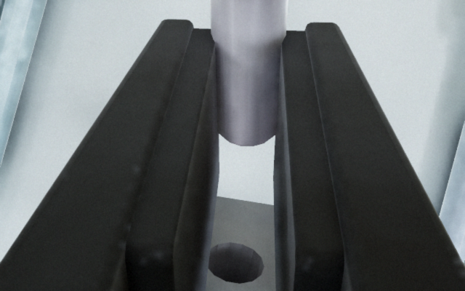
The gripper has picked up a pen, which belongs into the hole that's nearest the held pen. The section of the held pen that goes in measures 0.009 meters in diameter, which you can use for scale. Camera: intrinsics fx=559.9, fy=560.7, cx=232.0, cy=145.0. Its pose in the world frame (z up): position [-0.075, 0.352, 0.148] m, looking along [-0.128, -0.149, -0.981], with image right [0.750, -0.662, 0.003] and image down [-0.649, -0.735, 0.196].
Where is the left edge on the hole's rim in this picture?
[205, 256]

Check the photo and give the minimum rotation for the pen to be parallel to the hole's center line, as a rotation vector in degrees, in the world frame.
[-4, 9, -8]

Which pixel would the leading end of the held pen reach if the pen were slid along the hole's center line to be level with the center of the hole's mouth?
[218, 287]

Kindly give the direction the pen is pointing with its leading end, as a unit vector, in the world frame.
[-0.58, -0.67, -0.46]

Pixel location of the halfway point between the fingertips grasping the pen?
[247, 106]

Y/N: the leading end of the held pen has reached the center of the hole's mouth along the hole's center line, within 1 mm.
No

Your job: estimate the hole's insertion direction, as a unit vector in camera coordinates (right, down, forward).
[-0.15, 0.86, 0.49]

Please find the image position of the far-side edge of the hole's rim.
[238, 243]

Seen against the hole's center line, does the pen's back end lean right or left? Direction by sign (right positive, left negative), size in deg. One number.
-7.9

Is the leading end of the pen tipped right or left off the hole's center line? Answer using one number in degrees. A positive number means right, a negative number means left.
7.9

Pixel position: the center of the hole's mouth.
[234, 262]

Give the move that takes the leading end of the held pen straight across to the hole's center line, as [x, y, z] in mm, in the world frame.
[3.1, -0.5, -6.3]

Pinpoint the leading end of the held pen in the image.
[247, 130]

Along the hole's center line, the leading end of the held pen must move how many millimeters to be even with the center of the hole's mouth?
29.1 mm

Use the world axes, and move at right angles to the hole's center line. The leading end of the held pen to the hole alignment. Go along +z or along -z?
-z

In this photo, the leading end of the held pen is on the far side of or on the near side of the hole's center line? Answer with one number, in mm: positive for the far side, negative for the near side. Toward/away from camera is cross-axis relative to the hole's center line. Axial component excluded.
-6.8

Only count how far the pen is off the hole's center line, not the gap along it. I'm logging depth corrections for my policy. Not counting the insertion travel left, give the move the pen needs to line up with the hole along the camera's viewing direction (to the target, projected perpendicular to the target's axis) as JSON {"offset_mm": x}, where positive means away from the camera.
{"offset_mm": 6.8}

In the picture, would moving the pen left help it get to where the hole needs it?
No

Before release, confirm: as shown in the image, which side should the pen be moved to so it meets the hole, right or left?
Right

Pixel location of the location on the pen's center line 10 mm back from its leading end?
[248, 66]

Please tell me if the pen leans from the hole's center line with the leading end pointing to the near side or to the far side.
Far side
